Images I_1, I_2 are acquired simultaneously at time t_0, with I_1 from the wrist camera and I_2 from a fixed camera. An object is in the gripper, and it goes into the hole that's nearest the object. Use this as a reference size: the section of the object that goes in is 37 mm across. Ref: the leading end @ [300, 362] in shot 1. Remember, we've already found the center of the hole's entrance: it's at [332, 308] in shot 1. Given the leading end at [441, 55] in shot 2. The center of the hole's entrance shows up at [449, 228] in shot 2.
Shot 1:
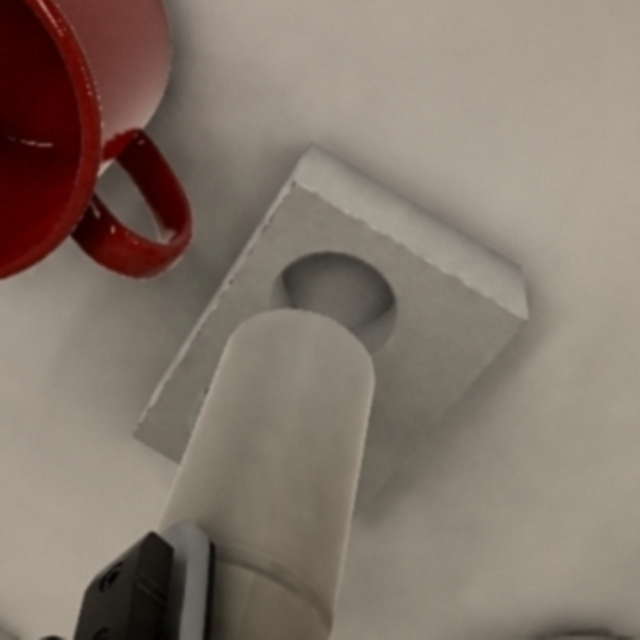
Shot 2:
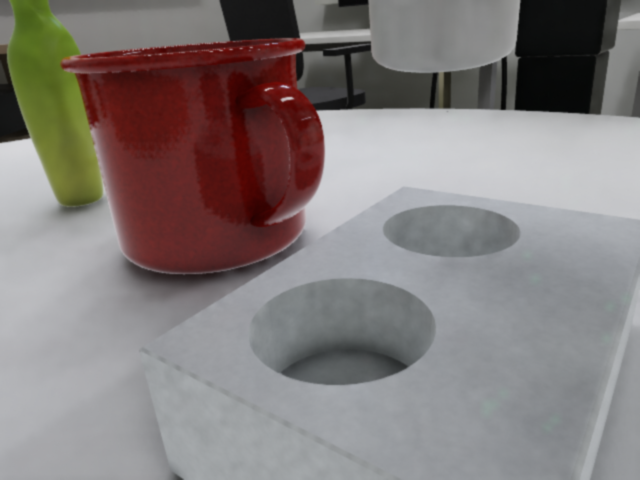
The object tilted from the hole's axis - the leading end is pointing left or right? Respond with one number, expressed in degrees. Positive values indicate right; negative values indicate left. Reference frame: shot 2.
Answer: 1
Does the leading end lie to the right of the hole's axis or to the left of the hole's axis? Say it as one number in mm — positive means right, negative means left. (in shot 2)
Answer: -3.7
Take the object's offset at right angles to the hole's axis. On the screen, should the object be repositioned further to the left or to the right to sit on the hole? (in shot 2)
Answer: It should be repositioned further to the right.
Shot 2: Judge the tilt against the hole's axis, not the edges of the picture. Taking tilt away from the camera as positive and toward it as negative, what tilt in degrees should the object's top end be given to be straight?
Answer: +9°
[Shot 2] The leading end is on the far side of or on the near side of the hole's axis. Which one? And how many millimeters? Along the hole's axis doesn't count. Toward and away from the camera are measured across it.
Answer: Far side, 10.2 mm
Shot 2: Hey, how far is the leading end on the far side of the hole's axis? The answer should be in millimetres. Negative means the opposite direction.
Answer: 10.2
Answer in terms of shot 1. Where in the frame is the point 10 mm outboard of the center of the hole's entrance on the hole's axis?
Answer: [328, 326]
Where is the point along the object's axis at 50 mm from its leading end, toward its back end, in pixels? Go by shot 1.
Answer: [253, 531]
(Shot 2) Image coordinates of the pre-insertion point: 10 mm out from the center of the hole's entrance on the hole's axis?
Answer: [450, 194]
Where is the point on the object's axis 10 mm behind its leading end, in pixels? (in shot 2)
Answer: [441, 15]
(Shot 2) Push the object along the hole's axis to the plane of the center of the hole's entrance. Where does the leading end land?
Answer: [436, 214]
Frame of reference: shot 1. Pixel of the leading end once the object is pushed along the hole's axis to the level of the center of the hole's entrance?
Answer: [324, 276]
